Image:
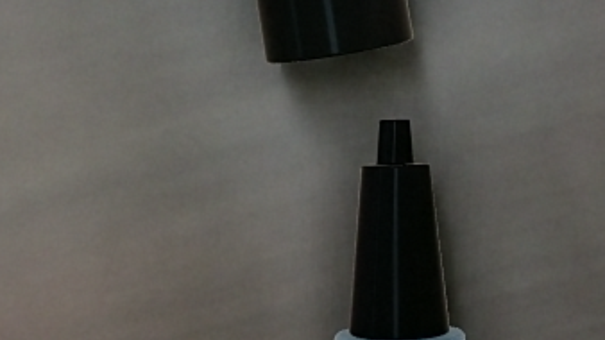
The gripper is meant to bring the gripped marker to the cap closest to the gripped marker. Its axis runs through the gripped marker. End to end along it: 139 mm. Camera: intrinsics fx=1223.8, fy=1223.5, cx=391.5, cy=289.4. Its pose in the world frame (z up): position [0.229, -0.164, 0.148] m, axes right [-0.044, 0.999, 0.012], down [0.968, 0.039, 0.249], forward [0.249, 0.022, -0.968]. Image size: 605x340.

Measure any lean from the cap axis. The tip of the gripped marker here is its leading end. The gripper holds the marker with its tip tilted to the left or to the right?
The tip is tilted to the right.
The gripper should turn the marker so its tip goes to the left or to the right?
So the tip goes to the left.
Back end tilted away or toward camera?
toward
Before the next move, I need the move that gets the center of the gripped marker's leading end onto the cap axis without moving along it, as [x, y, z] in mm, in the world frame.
[1.0, -4.7, 2.2]
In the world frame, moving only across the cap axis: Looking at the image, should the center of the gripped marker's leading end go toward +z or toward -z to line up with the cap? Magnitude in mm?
Hard to tell from this view: somewhere between 6.0 mm -z and 7.0 mm +z. I'd look again from closer, or from another side.
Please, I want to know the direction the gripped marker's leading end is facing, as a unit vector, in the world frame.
[-0.99, -0.07, -0.12]
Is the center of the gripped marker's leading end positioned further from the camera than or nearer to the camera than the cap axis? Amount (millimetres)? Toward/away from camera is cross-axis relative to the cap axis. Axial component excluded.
Hard to tell from this view: probably between 7.0 mm nearer and 8.0 mm further. I'd look again from closer, or from another side.
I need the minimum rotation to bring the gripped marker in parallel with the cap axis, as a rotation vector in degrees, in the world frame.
[-1, 7, 8]
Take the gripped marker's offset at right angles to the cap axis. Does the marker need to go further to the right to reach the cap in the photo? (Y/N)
N
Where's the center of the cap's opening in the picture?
[340, 51]
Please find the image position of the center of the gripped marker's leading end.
[394, 119]
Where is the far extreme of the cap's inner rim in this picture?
[340, 47]
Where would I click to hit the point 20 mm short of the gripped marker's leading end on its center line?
[398, 292]
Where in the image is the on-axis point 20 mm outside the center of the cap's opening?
[369, 224]
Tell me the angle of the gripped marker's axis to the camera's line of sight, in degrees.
90 deg
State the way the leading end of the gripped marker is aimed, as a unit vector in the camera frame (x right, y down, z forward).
[-0.02, -0.99, -0.13]
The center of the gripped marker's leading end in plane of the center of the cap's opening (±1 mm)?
no
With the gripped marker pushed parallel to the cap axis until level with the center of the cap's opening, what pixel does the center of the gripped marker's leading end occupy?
[382, 43]
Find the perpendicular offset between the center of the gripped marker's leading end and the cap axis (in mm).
5.3 mm
